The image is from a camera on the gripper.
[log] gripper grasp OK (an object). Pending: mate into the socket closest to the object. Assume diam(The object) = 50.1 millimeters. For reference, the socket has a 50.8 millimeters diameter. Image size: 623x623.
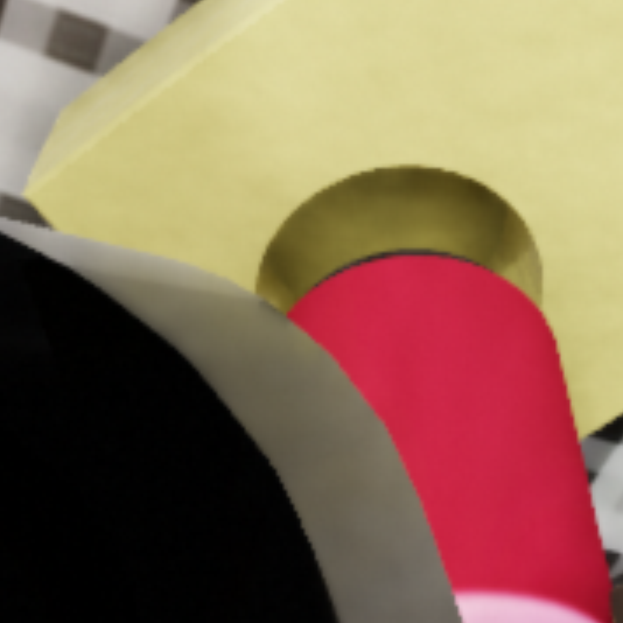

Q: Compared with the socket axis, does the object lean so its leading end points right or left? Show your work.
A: Leading end at [408, 357]
30 mm back along its center line: [423, 473]
If it were straight, that would be at [433, 471]
The difference has a component of 10.8 px left
At about 6.65 px/mm, that's 10.8 / 6.65 = 1.6 mm
Its tail end leans asin(1.6 / 30) = 3° that way, so its leading end points right
Answer: right
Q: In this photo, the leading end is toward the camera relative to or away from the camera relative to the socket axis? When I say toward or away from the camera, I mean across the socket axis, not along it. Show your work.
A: Leading end at [408, 357], socket at [400, 298]
Gap along the axis ≈ 6.8 mm
Pushed straight in, it lands at [404, 336]
Its miss has a component of 37.6 px away from the camera
Scale that way ≈ 4.71 px/mm
Offset = 37.6 / 4.71 = 8.0 mm
Answer: away
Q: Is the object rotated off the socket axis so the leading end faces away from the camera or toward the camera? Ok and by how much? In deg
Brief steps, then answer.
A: If it were straight, the object would be seen about 36° from end-on
It's seen about 36° from end-on
Its tail end leans 36 - 36 = 0°
Answer: 0°
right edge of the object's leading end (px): [535, 333]
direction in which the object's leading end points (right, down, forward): [-0.12, -0.47, 0.87]
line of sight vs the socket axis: 33°
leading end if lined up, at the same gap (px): [405, 319]
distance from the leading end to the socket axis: 8.0 mm
